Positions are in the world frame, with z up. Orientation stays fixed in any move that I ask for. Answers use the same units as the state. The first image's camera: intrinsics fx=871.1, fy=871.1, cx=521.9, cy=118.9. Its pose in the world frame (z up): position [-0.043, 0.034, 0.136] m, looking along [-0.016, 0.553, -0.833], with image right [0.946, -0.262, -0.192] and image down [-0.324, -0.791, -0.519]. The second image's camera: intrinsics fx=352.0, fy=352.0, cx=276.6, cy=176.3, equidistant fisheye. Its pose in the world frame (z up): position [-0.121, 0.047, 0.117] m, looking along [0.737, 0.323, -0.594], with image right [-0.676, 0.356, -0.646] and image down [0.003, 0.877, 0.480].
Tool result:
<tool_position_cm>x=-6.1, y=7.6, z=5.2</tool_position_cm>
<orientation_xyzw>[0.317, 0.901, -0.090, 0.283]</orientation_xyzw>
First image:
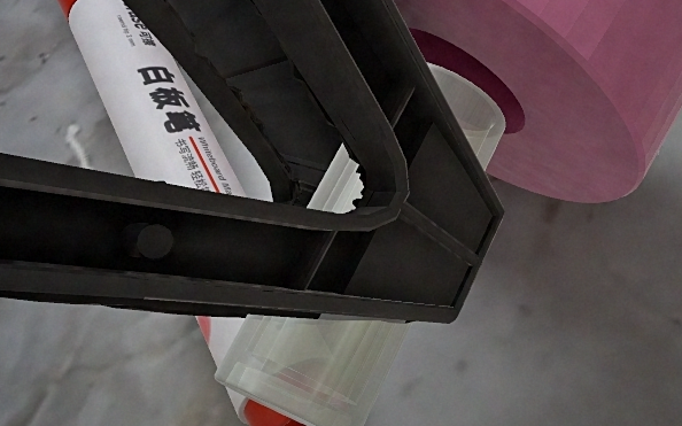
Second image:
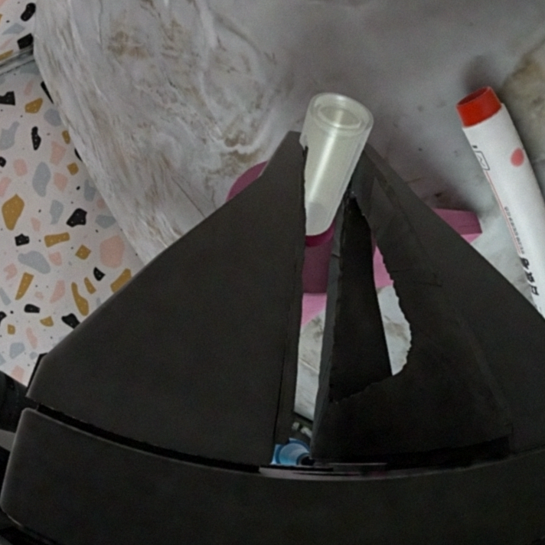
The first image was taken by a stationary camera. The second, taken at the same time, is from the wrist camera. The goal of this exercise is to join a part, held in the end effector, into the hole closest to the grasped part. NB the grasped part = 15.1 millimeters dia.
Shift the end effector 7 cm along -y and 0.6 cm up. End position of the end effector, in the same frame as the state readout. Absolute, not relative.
x=-6.1, y=0.6, z=5.8
